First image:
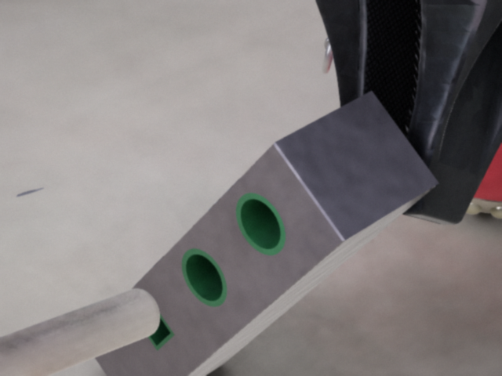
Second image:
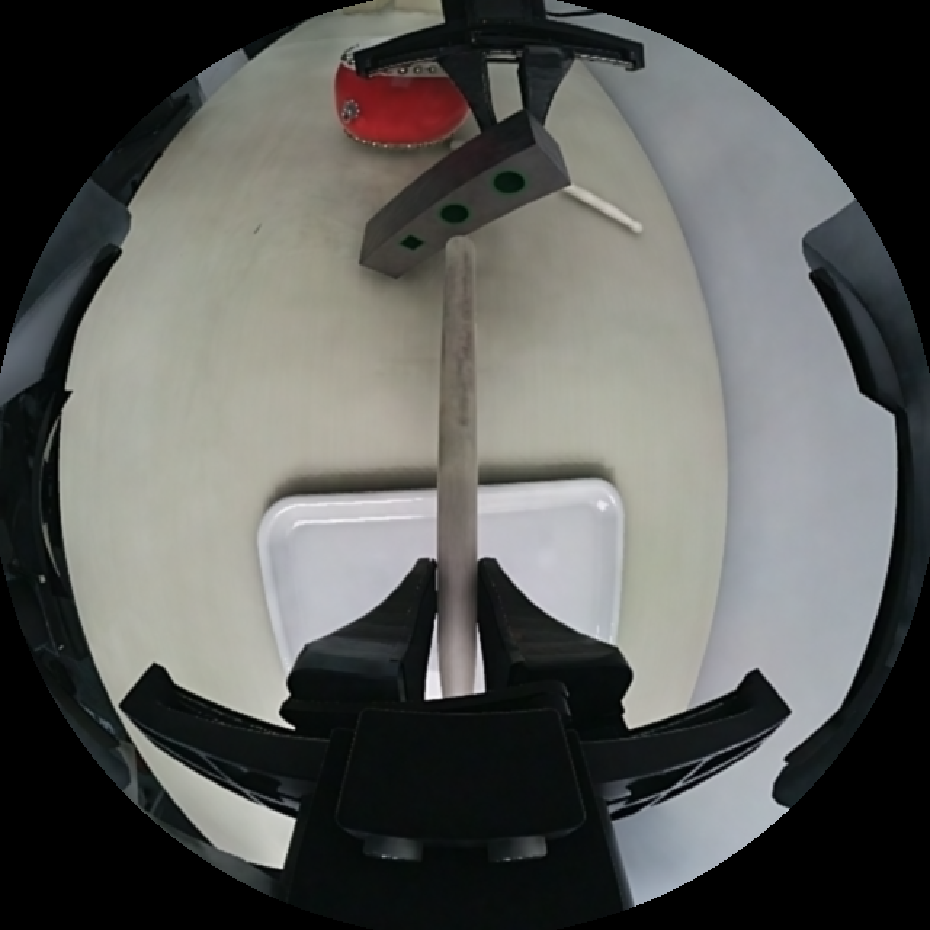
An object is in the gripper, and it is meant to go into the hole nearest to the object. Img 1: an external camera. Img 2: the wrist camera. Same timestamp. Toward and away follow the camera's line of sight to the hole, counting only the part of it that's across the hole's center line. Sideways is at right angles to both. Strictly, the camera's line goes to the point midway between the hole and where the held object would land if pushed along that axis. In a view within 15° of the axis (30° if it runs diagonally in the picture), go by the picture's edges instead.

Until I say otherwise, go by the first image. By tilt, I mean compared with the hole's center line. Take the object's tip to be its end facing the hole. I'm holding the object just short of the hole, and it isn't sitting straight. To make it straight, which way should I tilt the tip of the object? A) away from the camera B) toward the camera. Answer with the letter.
B
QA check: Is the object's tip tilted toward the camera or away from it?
The tip is tilted 5° away from the camera.
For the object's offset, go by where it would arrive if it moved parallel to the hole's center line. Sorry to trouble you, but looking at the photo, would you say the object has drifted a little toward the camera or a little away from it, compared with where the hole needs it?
toward
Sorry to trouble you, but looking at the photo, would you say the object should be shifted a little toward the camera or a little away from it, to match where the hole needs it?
away
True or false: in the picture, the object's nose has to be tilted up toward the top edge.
True
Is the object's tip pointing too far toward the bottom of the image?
Yes
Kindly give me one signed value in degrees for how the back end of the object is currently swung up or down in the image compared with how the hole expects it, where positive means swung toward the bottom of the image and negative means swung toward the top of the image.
-8°
